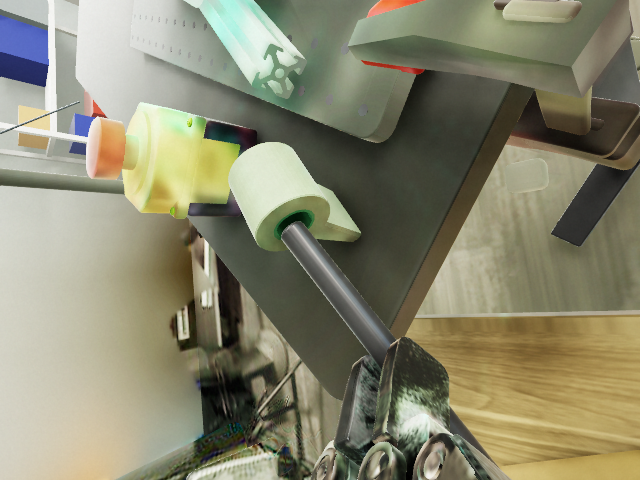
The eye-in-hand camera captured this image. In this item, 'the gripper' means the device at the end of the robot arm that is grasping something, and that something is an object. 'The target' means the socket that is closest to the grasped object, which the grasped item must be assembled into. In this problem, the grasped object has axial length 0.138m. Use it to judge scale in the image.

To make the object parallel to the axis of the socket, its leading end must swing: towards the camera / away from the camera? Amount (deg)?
13° away
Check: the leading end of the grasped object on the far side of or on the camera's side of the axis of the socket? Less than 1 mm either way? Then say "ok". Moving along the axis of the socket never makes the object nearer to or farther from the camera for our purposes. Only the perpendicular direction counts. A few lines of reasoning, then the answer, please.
Leading end at (290, 228), socket at (294, 225)
Gap along the axis ≈ 2.6 mm
Pushed straight in, it lands at (287, 223)
Its miss has a component of 5.1 px towards the camera
Scale that way ≈ 1.31 px/mm
Offset = 5.1 / 1.31 = 3.9 mm
Answer: Camera's side
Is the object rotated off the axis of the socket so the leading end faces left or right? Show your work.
Leading end at (290, 228)
50 mm back along its center line: (368, 327)
If it were straight, that would be at (350, 335)
The difference has a component of 20.4 px right
At about 2.79 px/mm, that's 20.4 / 2.79 = 7.3 mm
Its tail end leans asin(7.3 / 50) = 8° that way, so its leading end points left
Answer: Left
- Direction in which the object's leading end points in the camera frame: [-0.61, -0.75, 0.25]
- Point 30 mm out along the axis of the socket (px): (327, 282)
